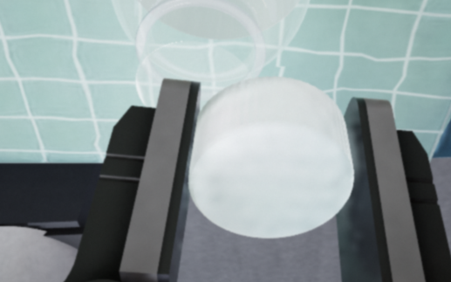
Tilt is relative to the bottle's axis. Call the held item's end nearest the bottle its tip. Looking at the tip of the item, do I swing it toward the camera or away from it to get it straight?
Toward
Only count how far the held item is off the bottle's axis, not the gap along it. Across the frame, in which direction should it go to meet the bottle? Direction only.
left
